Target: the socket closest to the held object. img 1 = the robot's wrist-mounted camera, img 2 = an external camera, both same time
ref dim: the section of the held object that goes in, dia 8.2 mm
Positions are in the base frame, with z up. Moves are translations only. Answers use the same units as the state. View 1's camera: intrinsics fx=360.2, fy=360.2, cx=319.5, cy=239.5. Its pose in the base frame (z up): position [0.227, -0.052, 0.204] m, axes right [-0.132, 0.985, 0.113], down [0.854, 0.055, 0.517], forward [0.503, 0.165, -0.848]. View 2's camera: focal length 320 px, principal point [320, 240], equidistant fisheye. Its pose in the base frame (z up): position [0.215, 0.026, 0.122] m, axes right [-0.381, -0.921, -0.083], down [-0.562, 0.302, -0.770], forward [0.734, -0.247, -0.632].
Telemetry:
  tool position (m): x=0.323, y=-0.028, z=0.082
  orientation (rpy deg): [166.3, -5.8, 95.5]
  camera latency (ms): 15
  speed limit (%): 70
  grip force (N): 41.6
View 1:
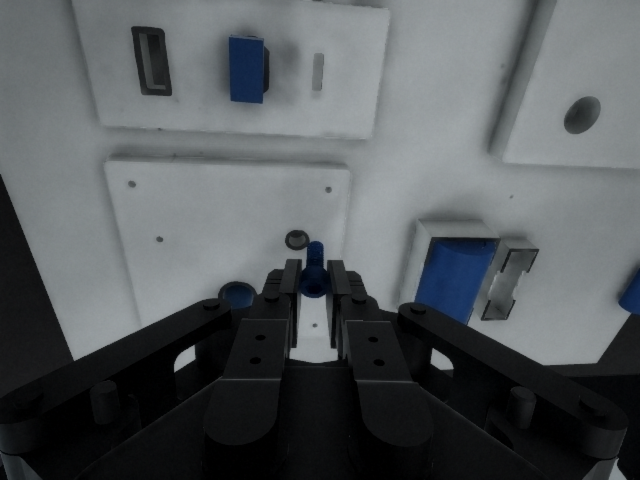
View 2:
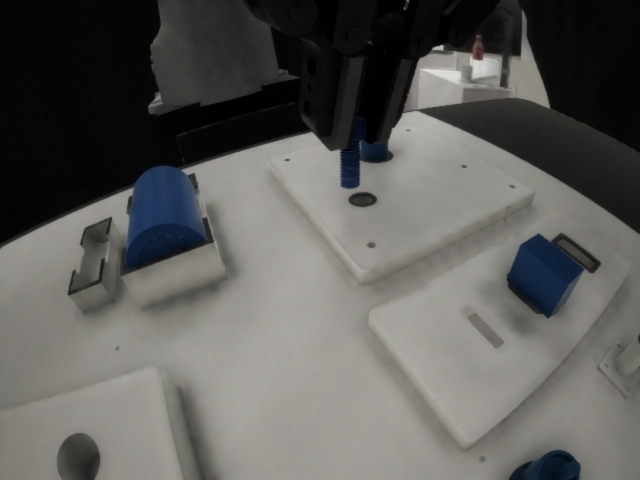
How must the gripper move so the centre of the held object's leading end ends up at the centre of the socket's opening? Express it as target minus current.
x=0.004, y=-0.008, z=-0.011
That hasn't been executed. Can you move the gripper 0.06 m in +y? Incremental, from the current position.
x=0.000, y=0.060, z=0.000
